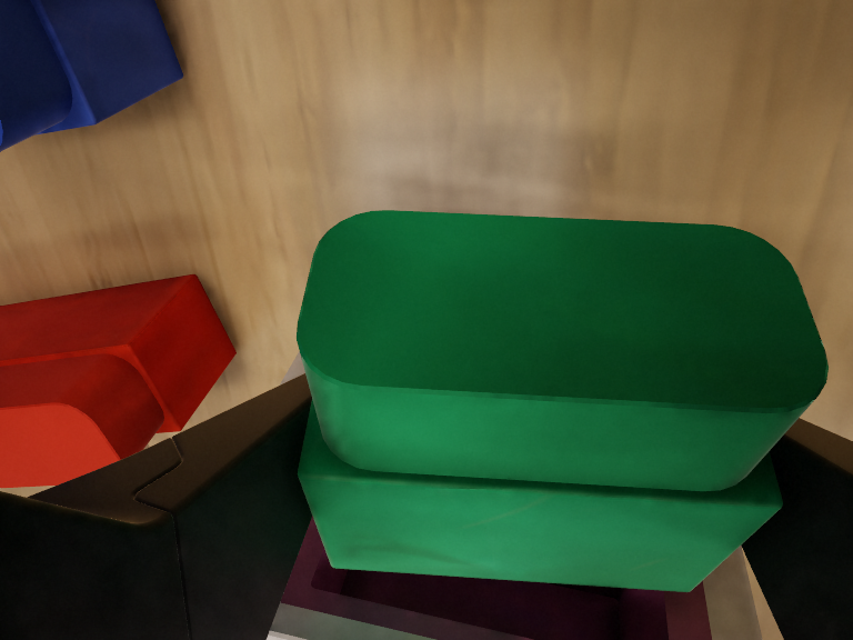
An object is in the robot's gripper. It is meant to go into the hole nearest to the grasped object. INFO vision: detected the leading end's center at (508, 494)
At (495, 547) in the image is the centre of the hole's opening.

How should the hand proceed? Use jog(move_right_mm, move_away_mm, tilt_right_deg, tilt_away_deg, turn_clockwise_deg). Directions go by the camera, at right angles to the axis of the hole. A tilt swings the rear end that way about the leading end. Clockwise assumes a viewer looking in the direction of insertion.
jog(-0.1, -0.2, 0, 17, 8)
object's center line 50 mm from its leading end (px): (545, 338)
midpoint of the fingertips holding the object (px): (512, 412)
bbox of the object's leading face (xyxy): [329, 412, 693, 593]
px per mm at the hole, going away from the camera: 4.1
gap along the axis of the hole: 16.2 mm
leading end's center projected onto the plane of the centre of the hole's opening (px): (496, 547)
